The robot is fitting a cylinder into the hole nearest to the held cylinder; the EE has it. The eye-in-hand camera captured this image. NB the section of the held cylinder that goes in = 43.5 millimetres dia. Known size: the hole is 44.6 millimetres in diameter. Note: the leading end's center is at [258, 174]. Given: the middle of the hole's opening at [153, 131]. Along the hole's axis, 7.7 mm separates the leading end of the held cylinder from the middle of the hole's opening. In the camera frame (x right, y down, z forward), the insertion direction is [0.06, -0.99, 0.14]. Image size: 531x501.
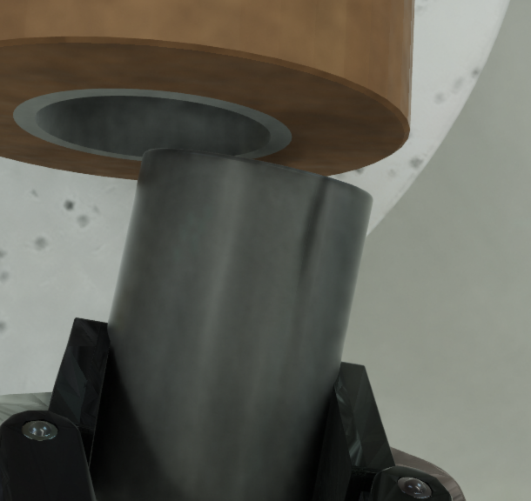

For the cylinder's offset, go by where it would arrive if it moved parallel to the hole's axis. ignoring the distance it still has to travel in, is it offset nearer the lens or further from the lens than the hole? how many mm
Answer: nearer the lens, 2.8 mm
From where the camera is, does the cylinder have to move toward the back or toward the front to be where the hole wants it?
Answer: back
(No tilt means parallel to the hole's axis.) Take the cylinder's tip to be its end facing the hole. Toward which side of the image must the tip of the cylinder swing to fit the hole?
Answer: Left
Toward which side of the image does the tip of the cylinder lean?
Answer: Right
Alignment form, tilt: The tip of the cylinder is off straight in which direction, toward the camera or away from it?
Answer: The tip is off straight by 6° toward the camera.
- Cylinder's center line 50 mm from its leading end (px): [204, 439]
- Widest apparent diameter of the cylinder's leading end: 235 px
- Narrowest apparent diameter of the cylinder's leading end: 27 px
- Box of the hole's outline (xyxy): [35, 95, 270, 159]
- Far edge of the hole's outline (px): [157, 158]
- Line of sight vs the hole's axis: 75°
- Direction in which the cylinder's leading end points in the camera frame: [0.20, -0.98, 0.03]
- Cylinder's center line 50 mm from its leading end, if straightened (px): [242, 447]
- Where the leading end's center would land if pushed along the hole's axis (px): [260, 134]
